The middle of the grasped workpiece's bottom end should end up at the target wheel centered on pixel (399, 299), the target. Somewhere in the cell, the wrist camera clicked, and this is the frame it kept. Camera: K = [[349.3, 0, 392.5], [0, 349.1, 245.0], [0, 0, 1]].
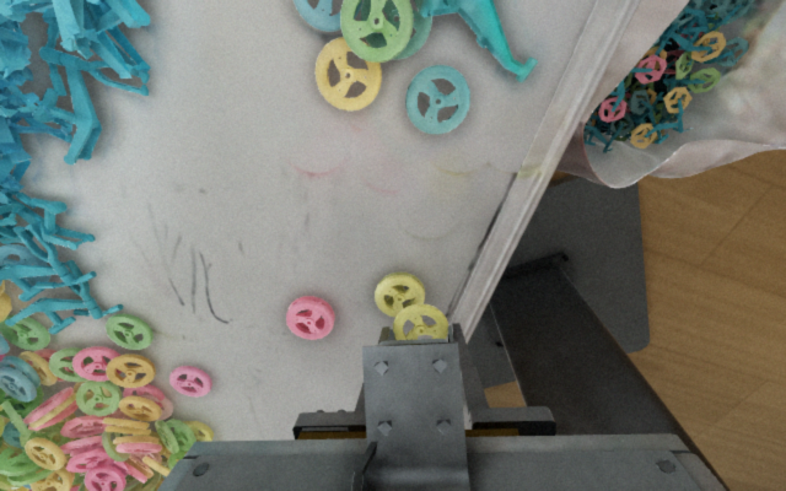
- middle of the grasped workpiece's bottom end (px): [420, 325]
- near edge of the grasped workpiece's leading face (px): [420, 302]
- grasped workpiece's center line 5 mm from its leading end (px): [420, 331]
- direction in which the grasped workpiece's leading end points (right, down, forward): [0.03, -0.39, 0.92]
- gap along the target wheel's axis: 20.7 mm
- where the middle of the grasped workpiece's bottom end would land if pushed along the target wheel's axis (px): [418, 302]
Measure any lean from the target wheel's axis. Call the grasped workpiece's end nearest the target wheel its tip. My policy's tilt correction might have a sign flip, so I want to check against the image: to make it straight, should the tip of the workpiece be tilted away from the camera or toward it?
The tip should be tilted toward the camera.
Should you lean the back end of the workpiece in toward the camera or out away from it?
away
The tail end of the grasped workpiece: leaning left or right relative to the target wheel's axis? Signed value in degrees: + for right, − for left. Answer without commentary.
-0.1
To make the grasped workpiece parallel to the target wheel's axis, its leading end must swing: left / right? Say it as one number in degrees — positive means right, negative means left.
-0.1
